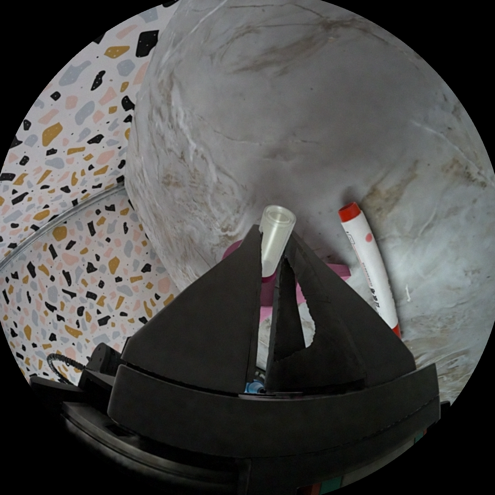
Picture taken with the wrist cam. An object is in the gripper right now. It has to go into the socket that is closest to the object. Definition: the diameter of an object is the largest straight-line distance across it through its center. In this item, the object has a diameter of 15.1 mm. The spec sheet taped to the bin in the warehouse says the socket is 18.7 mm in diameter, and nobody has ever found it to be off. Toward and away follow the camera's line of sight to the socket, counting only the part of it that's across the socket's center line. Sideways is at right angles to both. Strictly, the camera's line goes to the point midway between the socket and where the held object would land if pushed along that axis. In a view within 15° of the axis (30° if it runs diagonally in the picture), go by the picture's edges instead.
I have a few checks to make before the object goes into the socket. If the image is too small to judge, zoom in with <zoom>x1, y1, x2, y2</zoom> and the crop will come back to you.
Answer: <zoom>220, 170, 340, 290</zoom>
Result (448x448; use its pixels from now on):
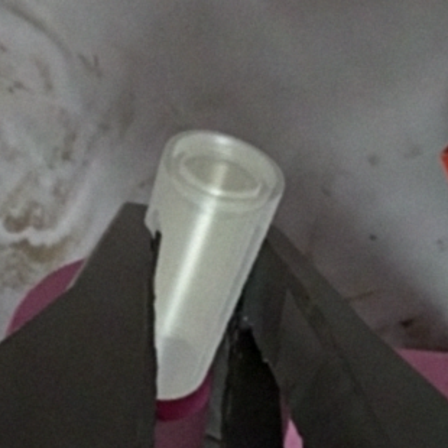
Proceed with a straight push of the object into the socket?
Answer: Not yet. Swing the object's rear end 7.0° to the right and 2.2° nearer to the camera, pivoting on its leading end. Then push it straight in.
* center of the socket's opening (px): (155, 367)
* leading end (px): (158, 359)
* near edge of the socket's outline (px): (130, 411)
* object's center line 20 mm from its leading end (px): (190, 265)
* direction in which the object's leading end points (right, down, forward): [-0.15, 0.69, 0.71]
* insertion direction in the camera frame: [-0.24, 0.61, 0.75]
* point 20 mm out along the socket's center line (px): (201, 289)
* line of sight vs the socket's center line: 36.9°
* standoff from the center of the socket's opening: 2.3 mm
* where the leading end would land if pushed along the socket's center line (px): (153, 367)
